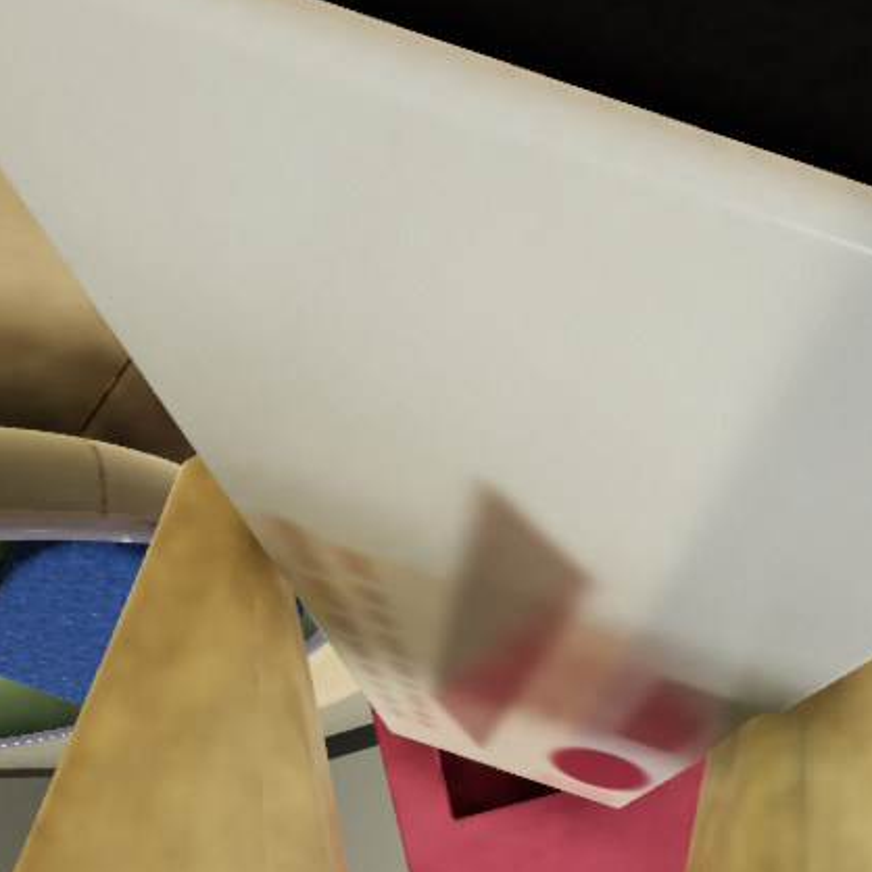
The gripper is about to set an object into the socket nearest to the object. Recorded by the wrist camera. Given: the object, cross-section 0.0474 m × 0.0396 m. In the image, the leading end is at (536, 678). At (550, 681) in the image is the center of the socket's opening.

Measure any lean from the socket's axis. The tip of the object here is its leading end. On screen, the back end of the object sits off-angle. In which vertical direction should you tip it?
Down

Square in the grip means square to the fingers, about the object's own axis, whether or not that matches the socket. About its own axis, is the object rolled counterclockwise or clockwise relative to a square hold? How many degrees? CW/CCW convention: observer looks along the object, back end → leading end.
clockwise, 18 degrees

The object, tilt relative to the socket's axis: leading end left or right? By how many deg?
left, 1 degree

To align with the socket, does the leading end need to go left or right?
right

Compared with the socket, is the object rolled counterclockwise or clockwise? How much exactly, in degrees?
clockwise, 33 degrees

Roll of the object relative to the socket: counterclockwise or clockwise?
clockwise

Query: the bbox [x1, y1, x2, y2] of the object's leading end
[388, 552, 676, 810]

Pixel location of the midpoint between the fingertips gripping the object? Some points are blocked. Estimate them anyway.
(520, 503)

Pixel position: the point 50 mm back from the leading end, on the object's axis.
(552, 600)

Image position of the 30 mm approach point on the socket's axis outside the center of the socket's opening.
(559, 653)

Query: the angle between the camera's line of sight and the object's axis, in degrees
13 degrees

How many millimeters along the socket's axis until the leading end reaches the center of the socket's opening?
Unclear when looking along the axis: probably 0 to 11 mm. A look from the side would settle it.

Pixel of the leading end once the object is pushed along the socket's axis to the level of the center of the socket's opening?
(535, 681)

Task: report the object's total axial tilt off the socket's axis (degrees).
3 degrees
